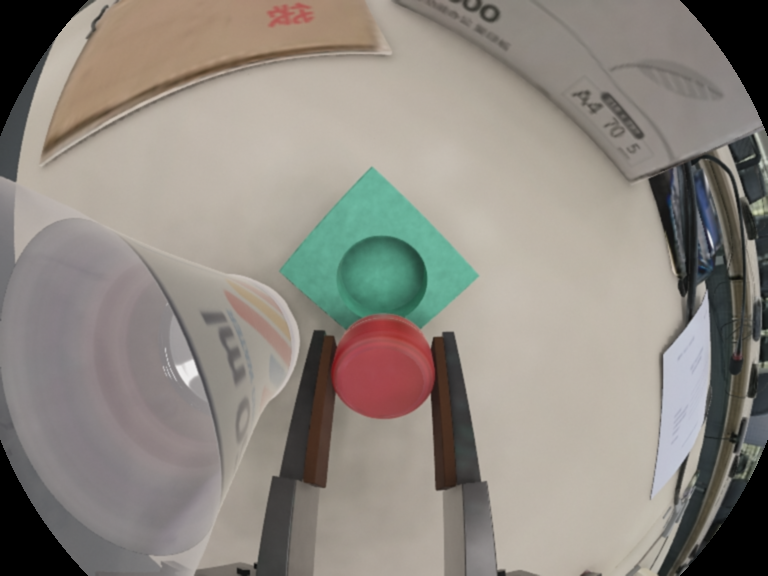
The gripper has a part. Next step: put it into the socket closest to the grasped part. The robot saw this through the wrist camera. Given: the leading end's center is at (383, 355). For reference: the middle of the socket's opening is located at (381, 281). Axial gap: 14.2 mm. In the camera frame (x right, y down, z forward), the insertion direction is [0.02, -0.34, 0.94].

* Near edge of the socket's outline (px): (383, 235)
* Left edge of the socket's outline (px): (336, 278)
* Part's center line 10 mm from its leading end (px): (383, 370)
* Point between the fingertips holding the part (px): (383, 348)
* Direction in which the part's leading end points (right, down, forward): [0.02, -0.26, 0.97]
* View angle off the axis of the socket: 18°
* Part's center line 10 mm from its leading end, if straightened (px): (383, 372)
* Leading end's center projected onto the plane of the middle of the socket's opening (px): (384, 335)

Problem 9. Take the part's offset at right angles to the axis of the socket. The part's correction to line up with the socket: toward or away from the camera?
Toward

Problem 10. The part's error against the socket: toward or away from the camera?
Away

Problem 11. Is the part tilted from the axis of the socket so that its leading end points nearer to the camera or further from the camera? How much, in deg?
5° further

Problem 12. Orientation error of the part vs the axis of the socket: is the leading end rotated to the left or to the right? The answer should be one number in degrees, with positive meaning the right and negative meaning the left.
0

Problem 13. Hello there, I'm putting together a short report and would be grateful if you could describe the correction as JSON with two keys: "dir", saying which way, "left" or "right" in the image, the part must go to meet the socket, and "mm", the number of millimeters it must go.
{"dir": "left", "mm": 2.1}

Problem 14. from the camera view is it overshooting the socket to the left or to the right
to the right
